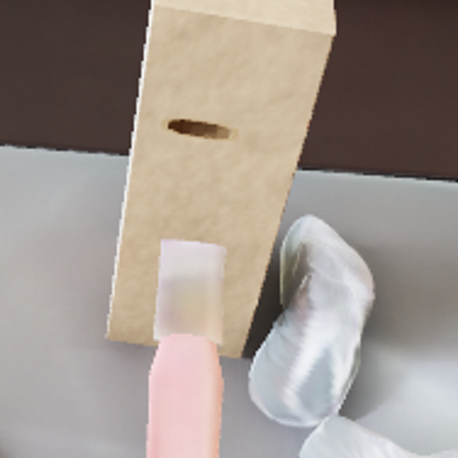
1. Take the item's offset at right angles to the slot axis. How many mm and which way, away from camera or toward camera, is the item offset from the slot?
3 mm toward the camera.
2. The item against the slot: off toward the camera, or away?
toward the camera
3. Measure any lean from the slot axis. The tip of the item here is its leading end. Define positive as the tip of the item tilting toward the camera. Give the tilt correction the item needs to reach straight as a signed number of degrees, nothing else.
-15
